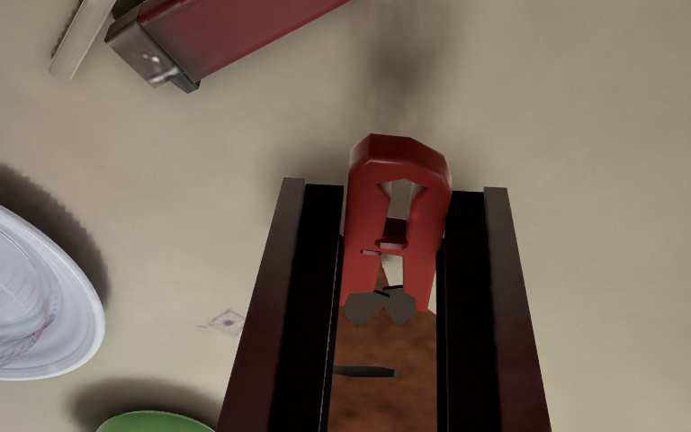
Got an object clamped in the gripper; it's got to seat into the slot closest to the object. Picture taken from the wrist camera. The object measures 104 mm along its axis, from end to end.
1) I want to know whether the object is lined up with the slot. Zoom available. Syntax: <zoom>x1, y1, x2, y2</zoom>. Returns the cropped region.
<zoom>180, 72, 540, 432</zoom>
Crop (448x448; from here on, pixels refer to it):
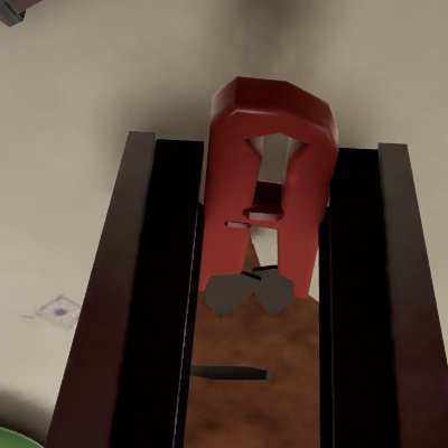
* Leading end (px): (245, 317)
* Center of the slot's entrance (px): (228, 373)
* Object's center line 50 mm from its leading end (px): (258, 245)
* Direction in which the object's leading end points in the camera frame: [-0.01, 0.42, 0.91]
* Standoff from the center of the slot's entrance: 17.6 mm
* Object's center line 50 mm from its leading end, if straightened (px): (269, 175)
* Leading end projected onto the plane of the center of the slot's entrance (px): (238, 356)
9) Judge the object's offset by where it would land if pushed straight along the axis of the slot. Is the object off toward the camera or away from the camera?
away from the camera
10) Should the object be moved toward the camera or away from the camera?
toward the camera
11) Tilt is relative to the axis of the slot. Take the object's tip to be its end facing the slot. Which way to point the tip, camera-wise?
Toward the camera.
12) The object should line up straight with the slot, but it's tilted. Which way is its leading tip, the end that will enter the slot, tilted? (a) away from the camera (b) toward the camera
a
